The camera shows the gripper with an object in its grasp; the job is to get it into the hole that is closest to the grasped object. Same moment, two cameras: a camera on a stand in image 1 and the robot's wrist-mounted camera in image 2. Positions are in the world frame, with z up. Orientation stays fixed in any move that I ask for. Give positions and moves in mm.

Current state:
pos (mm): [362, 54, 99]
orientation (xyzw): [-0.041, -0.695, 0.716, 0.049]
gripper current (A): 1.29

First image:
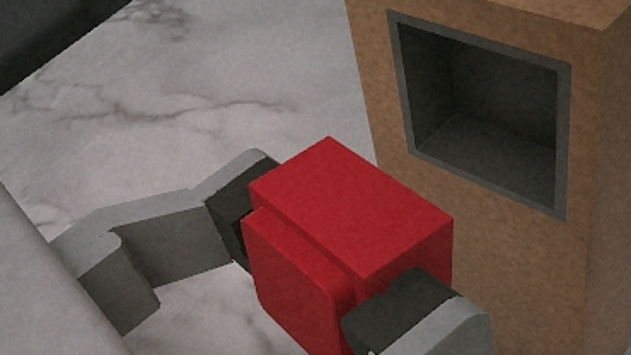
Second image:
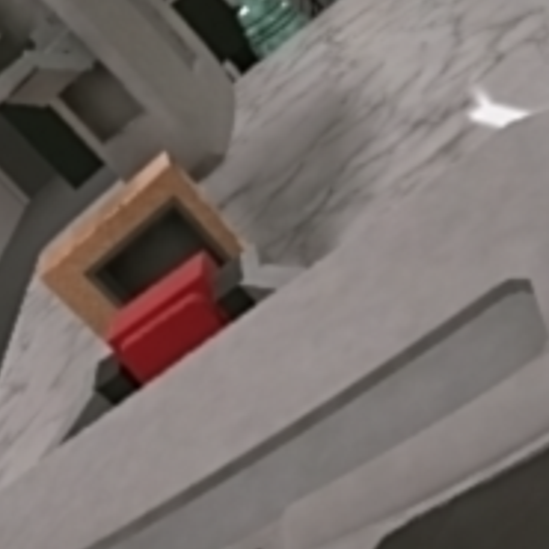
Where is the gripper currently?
[362, 54, 99]
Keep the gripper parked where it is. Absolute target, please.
[362, 54, 99]
